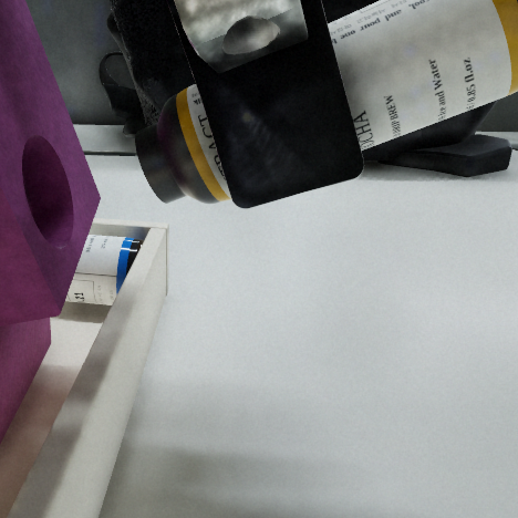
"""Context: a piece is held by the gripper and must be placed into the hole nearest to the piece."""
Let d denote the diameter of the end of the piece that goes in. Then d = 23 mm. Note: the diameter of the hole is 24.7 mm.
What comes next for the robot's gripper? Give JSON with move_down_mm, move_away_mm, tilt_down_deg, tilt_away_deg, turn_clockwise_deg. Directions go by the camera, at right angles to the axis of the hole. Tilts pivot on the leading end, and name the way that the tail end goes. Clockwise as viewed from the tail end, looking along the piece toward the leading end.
{"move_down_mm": 0.2, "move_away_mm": -0.1, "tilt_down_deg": 9, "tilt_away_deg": 6, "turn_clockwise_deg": 0}
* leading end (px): (154, 167)
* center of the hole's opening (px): (50, 191)
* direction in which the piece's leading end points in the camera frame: [-0.89, 0.34, 0.30]
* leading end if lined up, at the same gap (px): (154, 167)
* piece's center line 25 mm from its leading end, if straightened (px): (275, 139)
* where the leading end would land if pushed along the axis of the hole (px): (50, 190)
